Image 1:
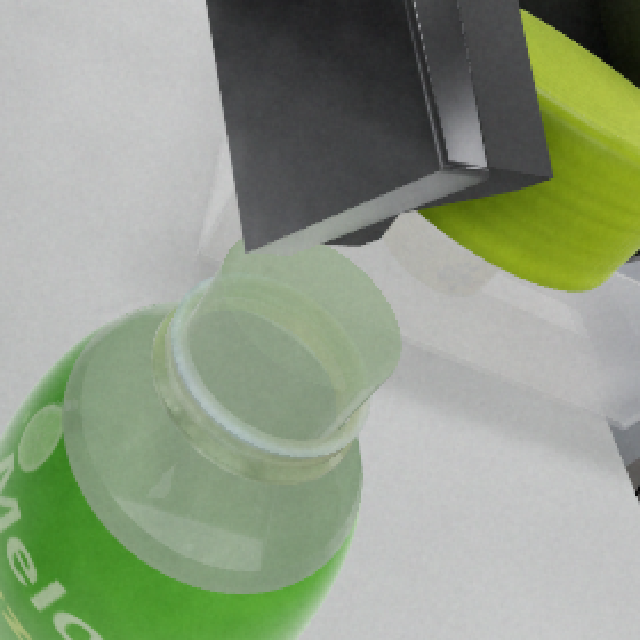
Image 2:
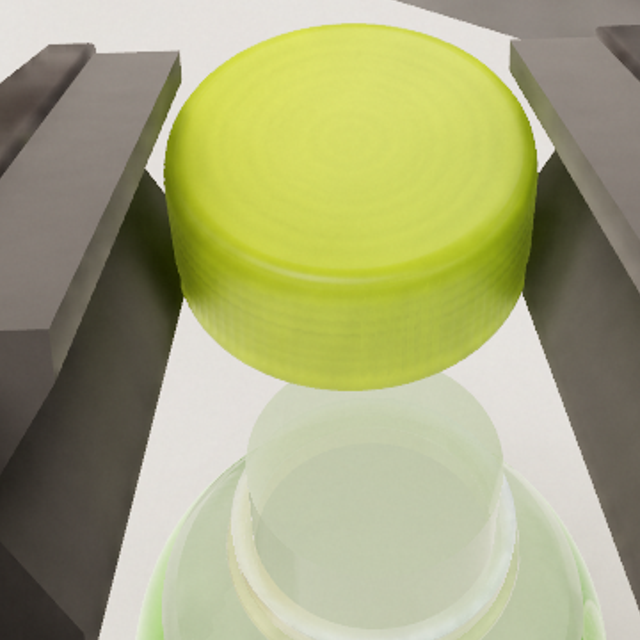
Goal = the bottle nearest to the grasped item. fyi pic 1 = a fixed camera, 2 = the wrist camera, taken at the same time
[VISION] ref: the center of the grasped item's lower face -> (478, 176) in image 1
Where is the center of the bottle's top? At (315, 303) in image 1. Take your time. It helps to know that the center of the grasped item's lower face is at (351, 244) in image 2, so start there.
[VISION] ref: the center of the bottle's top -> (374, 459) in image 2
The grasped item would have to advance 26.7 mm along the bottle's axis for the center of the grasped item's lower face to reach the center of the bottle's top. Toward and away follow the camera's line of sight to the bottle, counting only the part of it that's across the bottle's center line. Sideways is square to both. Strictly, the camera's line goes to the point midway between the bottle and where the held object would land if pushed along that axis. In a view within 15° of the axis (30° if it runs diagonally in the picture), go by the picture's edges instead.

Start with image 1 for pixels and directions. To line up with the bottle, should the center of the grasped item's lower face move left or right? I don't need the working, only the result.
left
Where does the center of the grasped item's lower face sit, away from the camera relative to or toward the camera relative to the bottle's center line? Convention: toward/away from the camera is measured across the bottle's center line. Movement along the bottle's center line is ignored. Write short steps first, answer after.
Image 1: bottom at (478, 176), bottle at (315, 303)
Image 2: bottom at (351, 244), bottle at (374, 459)
Let g be the gap along the axis, d the offset away from image 1's camera, and s the offset to the right in image 1
s ≈ 5.5 mm
In image 1 it looks 19.9 mm out along the axis: 0.79 g + 0.62 d - 0.03 s = 19.9
In image 2 it looks 18.4 mm out along the axis: 0.52 g - 0.54 d + 0.66 s = 18.4
Solving: g = 26.7 mm, d = -1.6 mm
Answer: toward
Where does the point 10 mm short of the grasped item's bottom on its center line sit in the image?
(547, 93)
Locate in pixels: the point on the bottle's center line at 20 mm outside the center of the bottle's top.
(401, 187)
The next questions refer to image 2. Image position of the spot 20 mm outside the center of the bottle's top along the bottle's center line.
(376, 340)
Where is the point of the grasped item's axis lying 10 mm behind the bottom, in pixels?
(349, 165)
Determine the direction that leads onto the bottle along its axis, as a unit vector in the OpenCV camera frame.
[0.03, 0.62, 0.78]
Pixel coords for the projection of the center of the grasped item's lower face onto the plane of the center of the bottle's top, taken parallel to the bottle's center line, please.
(352, 414)
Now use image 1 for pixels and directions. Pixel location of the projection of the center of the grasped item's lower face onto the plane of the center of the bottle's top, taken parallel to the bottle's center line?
(345, 337)
